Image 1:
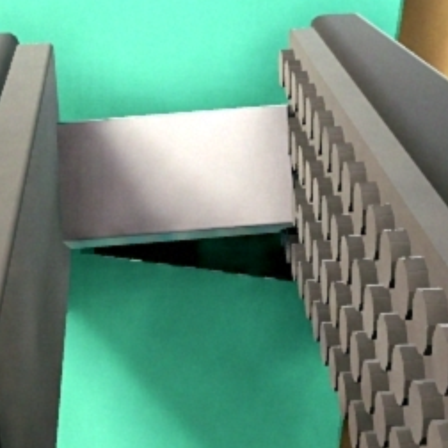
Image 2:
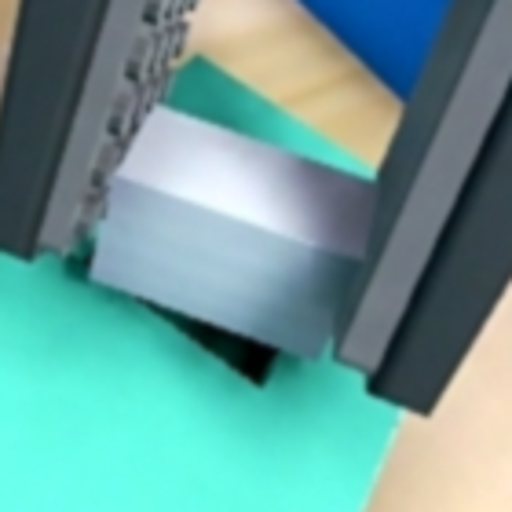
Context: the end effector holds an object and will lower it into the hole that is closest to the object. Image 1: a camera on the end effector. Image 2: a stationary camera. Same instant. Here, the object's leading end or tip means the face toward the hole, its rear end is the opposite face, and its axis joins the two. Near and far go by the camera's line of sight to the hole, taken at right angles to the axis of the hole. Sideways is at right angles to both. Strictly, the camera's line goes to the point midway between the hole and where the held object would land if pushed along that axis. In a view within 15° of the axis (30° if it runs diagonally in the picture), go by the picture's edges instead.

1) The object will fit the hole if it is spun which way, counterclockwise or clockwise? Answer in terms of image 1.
clockwise

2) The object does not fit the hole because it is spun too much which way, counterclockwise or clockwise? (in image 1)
counterclockwise

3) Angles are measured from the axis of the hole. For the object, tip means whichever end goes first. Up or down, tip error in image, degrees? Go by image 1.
Down 2°

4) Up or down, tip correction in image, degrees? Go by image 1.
Up 2°

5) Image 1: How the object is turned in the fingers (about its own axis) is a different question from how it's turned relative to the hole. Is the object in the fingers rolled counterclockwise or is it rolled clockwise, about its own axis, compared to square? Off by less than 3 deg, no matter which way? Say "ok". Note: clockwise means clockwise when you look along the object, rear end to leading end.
ok

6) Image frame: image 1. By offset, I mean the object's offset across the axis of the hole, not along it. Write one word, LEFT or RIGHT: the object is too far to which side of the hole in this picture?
LEFT

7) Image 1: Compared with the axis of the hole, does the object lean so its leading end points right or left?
left

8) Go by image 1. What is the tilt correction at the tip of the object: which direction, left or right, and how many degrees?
Right, 9°

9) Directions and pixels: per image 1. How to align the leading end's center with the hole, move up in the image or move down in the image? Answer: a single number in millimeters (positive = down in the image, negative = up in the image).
2.2

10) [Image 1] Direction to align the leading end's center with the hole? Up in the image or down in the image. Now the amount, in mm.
2.2 mm down
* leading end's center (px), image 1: [170, 186]
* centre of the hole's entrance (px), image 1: [192, 211]
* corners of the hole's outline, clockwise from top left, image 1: [94, 142], [308, 168], [292, 281], [80, 253]
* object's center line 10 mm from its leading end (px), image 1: [173, 175]
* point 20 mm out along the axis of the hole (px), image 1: [166, 201]
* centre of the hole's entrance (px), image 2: [190, 284]
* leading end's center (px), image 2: [216, 279]
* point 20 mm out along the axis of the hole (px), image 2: [287, 124]
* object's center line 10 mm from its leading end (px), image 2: [247, 195]
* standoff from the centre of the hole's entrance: 4.2 mm
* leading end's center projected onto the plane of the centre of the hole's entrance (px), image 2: [198, 308]
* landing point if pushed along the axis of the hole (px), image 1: [175, 189]
